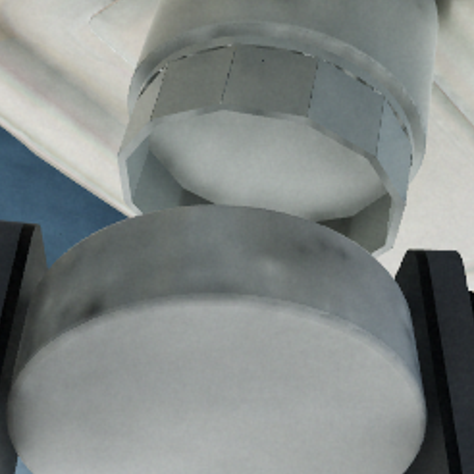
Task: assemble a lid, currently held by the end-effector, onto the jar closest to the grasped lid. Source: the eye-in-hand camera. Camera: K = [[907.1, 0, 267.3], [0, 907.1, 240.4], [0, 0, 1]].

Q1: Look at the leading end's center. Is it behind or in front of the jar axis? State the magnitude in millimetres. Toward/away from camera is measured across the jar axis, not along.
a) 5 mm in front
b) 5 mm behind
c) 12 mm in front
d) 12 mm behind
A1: a

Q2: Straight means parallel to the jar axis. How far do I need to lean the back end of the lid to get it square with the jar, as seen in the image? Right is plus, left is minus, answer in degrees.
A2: -9°

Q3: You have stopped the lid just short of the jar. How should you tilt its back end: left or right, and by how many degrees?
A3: Left, 9°

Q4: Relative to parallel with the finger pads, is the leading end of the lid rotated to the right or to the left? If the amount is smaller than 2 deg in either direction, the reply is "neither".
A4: neither

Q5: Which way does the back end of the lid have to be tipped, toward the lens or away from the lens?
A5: Away from the lens

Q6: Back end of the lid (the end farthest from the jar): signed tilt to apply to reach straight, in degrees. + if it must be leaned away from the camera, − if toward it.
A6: 14°
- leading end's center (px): (220, 342)
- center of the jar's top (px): (258, 204)
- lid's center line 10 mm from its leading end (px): (219, 401)
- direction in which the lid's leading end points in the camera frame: [-0.02, -0.70, 0.72]
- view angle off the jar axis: 55 deg
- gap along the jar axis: 28 mm
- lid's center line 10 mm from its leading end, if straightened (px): (206, 408)
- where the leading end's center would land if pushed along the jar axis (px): (255, 184)
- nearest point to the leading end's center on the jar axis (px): (224, 359)
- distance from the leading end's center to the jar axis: 5 mm
